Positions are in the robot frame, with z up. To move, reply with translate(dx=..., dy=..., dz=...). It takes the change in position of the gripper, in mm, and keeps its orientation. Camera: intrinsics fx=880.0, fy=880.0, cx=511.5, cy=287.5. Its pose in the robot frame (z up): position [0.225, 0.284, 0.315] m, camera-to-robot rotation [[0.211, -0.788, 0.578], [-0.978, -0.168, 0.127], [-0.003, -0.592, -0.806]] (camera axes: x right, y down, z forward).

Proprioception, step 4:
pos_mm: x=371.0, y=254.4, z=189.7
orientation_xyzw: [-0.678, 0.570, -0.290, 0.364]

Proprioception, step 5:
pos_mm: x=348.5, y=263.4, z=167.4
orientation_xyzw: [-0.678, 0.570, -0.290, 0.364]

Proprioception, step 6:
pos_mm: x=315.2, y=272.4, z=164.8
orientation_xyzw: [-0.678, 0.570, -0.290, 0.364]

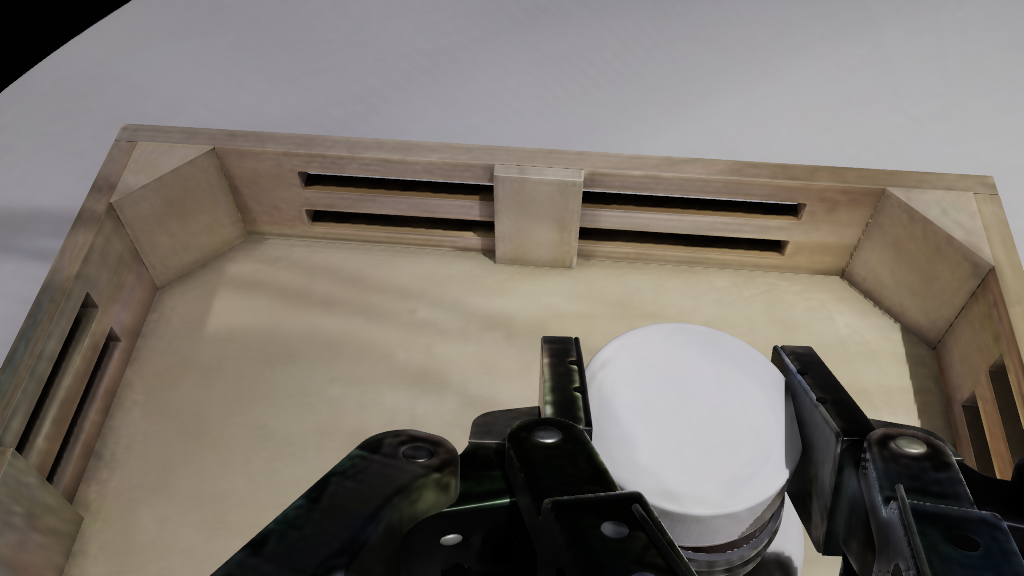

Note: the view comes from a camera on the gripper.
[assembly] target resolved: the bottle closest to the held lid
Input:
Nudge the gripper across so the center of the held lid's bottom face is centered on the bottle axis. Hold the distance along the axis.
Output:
translate(dx=4.2, dy=-6.9, dz=0.0)
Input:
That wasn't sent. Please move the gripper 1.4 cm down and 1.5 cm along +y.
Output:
translate(dx=0.0, dy=15.0, dz=-14.0)
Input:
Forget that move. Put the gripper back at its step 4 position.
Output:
translate(dx=55.8, dy=-18.0, dz=24.9)
